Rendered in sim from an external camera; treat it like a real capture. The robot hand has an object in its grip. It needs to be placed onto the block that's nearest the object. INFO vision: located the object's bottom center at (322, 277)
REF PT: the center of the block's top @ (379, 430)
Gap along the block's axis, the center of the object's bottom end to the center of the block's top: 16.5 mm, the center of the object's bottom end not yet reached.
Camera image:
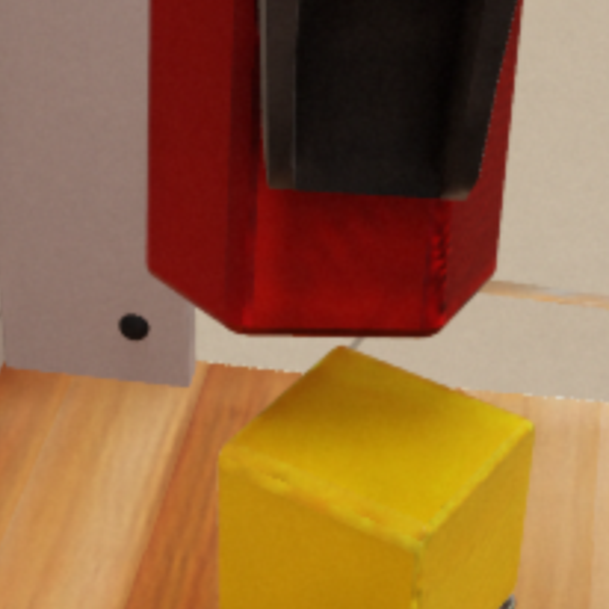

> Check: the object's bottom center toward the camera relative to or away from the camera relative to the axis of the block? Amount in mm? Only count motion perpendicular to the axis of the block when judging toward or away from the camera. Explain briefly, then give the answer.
Bottom at (322, 277), block at (379, 430)
Gap along the axis ≈ 16.5 mm
Pushed straight on, it lands at (318, 387)
Its miss has a component of 40.0 px away from the camera
Scale that way ≈ 4.86 px/mm
Offset = 40.0 / 4.86 = 8.2 mm
Answer: Away, 8.2 mm

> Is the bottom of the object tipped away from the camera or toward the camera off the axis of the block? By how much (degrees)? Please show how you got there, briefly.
Bottom at (322, 277)
10 mm back along its center line: (326, 198)
If it were straight, that would be at (324, 205)
The difference has a component of 8.3 px away from the camera
At about 4.44 px/mm, that's 8.3 / 4.44 = 1.9 mm
Its back end leans asin(1.9 / 10) = 11° that way, so its bottom points toward the camera
Answer: Toward, 11 deg

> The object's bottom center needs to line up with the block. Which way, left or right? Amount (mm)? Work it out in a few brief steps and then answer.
Bottom at (322, 277), block at (379, 430)
Gap along the axis ≈ 16.5 mm
Pushed straight on, it lands at (318, 387)
Its miss has a component of 62.6 px left
Scale that way ≈ 8.09 px/mm
Offset = 62.6 / 8.09 = 7.7 mm
Answer: Right, 7.7 mm

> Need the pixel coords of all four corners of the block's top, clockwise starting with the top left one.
(214, 446), (339, 336), (539, 415), (425, 536)

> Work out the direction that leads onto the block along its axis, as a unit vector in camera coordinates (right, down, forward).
[-0.05, 0.78, 0.63]

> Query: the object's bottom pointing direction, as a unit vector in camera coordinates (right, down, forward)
[-0.07, 0.88, 0.47]
